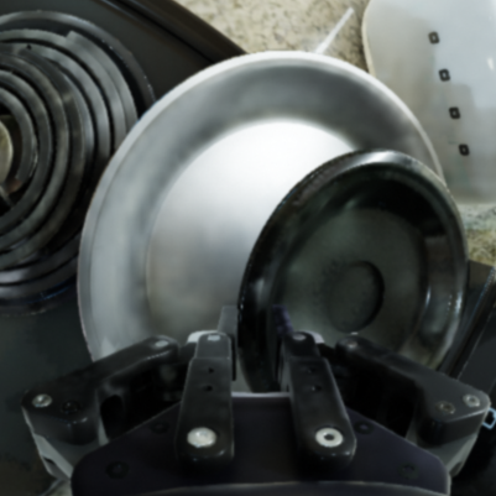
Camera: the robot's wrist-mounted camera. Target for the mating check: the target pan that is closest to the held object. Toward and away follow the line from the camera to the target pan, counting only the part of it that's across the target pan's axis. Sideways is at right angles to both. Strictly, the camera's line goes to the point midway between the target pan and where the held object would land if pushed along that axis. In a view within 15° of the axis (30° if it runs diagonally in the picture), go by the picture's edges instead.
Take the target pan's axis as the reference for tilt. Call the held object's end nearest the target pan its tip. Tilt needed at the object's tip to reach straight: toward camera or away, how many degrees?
Toward, 6°
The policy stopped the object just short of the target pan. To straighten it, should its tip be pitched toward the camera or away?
Its tip should be pitched toward the camera.
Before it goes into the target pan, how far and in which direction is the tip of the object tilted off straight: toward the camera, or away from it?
6° away from the camera
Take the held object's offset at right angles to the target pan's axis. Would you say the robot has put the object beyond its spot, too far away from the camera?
Yes
